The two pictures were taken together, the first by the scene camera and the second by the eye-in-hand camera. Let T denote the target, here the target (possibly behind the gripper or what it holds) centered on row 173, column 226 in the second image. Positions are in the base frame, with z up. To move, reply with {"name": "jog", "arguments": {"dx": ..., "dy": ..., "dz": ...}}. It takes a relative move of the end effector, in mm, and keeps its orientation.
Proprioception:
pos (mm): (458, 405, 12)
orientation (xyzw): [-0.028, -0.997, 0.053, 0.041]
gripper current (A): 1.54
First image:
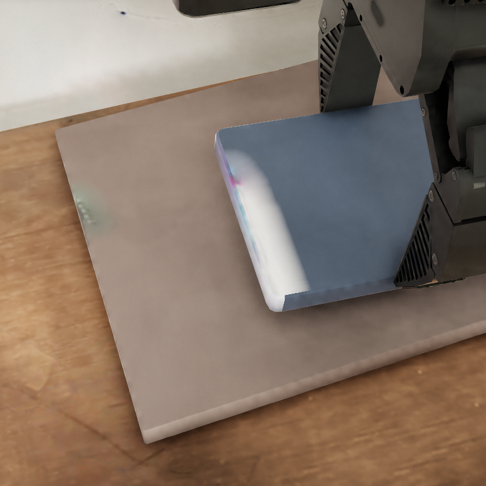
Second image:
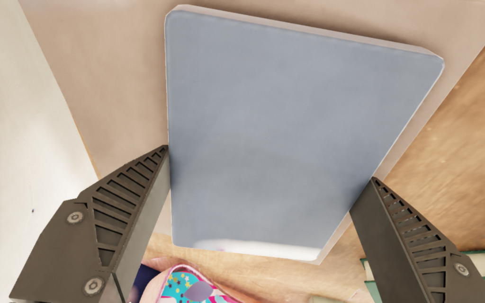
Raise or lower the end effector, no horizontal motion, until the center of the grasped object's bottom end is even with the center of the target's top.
{"name": "jog", "arguments": {"dx": 0, "dy": 0, "dz": -15}}
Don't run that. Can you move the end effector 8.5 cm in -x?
{"name": "jog", "arguments": {"dx": -85, "dy": 0, "dz": 0}}
